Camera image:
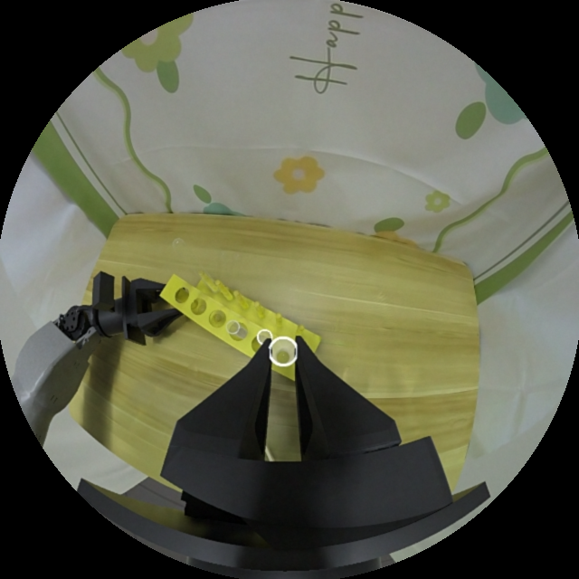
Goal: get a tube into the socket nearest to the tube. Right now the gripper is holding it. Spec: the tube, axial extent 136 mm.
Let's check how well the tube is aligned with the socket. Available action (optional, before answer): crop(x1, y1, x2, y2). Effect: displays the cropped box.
crop(240, 300, 340, 400)
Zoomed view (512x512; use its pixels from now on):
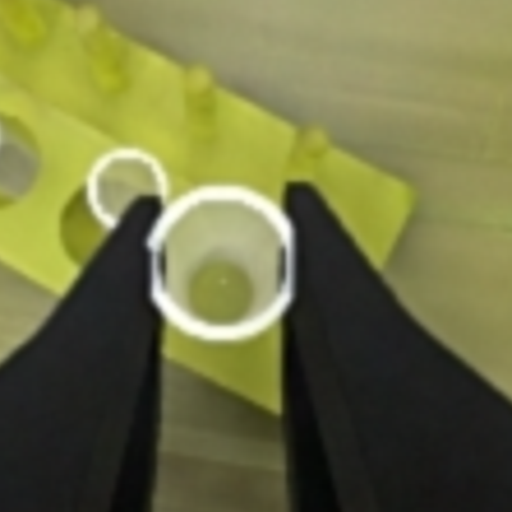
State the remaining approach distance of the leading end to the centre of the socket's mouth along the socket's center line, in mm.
Unclear when looking along the axis: probably 0 to 23 mm. A side view would help.
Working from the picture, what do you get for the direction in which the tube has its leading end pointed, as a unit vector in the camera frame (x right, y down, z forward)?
[-0.03, 0.35, 0.94]
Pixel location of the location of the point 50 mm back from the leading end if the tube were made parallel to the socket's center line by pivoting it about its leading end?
(218,289)
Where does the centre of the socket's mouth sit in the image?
(231,295)
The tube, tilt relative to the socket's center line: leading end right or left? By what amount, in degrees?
Left, 1°
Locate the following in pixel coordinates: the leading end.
(220,294)
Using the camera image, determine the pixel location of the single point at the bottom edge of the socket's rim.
(231,345)
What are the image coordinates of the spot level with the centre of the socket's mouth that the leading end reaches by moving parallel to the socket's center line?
(220,294)
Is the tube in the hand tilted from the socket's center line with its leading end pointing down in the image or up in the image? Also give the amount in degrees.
0°
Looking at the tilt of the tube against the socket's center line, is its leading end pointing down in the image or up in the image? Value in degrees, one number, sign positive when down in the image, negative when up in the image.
0
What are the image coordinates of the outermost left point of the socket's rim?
(180,294)
